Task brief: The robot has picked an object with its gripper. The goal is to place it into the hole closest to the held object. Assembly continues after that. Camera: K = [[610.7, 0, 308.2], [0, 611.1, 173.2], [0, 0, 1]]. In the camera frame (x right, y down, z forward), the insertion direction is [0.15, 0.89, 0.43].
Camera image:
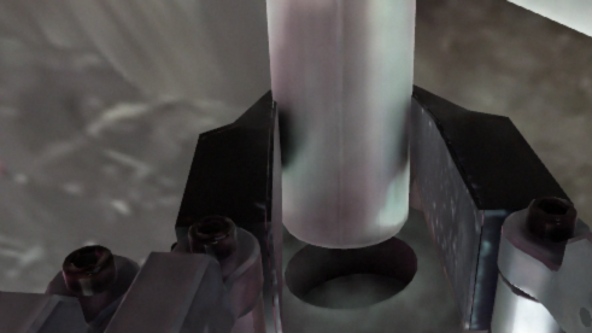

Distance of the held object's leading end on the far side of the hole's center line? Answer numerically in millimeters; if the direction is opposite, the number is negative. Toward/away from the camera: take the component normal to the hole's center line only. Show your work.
Leading end at (343, 216), hole at (350, 266)
Gap along the axis ≈ 8.5 mm
Pushed straight in, it lands at (348, 249)
Its miss has a component of 16.5 px to the far side
Scale that way ≈ 2.57 px/mm
Offset = 16.5 / 2.57 = 6.4 mm
Answer: 6.4

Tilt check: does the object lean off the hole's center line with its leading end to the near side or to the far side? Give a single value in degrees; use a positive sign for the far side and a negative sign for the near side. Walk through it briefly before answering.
Leading end at (343, 216)
30 mm back along its center line: (341, 82)
If it were straight, that would be at (324, 84)
The difference has a component of 0.6 px to the far side
At about 1.54 px/mm, that's 0.6 / 1.54 = 0.4 mm
Its back end leans asin(0.4 / 30) = 1° that way, so its leading end points to the near side
Answer: -1

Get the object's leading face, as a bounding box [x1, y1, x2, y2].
[280, 188, 407, 251]

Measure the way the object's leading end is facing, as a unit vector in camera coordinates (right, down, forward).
[0.04, 0.91, 0.42]

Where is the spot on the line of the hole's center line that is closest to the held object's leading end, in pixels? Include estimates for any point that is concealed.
(345, 232)
